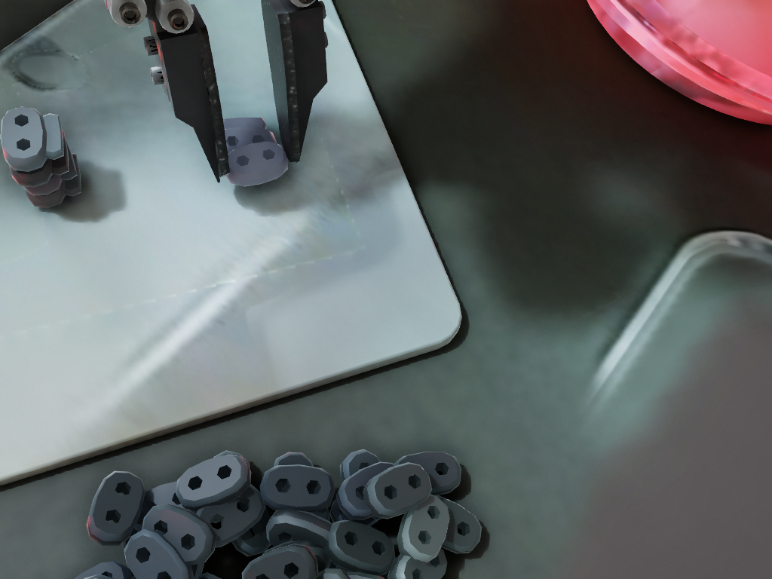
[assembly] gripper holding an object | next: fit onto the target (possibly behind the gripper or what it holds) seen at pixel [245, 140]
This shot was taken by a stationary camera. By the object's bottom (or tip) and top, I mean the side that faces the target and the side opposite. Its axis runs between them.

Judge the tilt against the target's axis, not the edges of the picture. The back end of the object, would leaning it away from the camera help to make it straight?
No
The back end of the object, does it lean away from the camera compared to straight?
Yes
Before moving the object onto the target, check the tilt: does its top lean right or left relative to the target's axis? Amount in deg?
Left, 2 deg
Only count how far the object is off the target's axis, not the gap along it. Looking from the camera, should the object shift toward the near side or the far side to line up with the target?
Far side
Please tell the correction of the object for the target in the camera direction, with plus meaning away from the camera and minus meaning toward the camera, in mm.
+14 mm
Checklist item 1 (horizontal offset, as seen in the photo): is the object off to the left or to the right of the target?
Right
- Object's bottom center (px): x=255, y=170
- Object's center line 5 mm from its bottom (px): x=255, y=161
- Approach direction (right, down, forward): [-0.15, 0.41, 0.90]
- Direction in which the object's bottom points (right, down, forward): [-0.11, 0.47, 0.87]
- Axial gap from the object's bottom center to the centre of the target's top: 3 mm
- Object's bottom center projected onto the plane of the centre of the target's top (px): x=255, y=174
